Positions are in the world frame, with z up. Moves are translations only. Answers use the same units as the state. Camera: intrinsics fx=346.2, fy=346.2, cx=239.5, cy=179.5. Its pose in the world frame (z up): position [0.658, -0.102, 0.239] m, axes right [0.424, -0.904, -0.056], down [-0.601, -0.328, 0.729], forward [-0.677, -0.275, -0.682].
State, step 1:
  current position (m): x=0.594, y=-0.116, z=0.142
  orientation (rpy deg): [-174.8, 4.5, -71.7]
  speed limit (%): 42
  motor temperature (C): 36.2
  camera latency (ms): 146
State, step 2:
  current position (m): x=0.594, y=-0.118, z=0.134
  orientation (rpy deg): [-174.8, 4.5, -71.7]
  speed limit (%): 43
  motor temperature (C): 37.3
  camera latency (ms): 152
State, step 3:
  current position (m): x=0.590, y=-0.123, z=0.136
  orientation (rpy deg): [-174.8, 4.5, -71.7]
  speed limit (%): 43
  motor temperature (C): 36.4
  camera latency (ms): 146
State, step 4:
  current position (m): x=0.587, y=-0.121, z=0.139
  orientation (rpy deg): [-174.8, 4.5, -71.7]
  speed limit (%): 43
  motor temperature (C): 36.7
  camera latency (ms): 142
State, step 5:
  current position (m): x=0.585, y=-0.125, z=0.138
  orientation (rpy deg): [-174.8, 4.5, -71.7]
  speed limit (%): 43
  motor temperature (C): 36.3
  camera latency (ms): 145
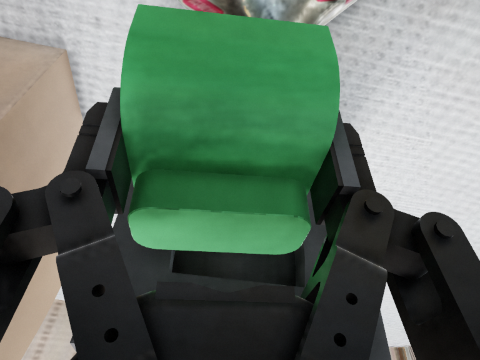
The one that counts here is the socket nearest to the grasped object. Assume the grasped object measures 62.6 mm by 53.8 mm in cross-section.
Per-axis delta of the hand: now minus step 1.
x=-0.009, y=-0.009, z=-0.004

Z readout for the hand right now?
0.138
